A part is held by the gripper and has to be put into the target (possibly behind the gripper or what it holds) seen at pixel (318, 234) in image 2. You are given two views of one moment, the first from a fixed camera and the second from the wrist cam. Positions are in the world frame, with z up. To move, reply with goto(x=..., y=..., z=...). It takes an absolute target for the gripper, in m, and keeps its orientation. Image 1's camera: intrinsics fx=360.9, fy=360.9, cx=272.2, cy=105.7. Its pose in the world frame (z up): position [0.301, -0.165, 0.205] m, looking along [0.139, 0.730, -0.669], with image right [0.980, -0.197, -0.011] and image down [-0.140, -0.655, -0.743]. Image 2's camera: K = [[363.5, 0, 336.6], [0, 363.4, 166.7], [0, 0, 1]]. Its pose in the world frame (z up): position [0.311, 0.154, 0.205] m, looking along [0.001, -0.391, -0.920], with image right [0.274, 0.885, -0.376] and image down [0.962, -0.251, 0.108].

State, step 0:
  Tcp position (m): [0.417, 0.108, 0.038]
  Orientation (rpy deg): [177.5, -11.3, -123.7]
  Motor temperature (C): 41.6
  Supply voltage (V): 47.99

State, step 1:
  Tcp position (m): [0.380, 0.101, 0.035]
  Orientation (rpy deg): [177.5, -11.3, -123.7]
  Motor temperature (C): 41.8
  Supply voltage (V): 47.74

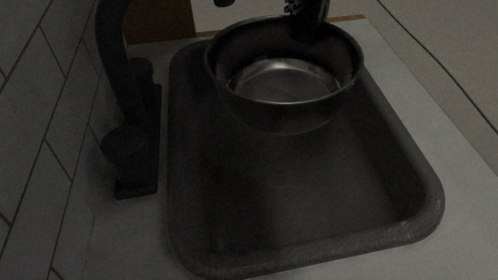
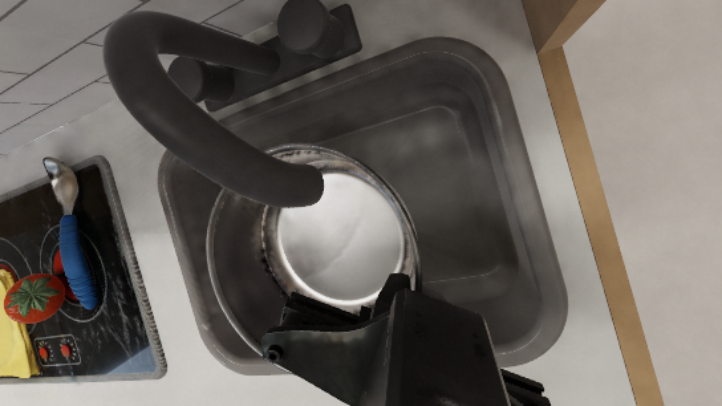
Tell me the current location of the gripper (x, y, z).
[0.380, 0.101, 0.035]
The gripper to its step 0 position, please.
goto(x=0.417, y=0.108, z=0.038)
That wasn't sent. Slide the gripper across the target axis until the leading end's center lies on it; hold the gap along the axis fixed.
goto(x=0.376, y=0.089, z=0.035)
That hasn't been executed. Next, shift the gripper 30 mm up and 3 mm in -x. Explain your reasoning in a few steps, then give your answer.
Now at [0.380, 0.101, 0.035]
Move by [-0.003, 0.000, 0.030]
x: 0.380 - 0.003 = 0.377
y: 0.101 + 0.000 = 0.101
z: 0.035 + 0.030 = 0.065
Answer: goto(x=0.377, y=0.101, z=0.065)
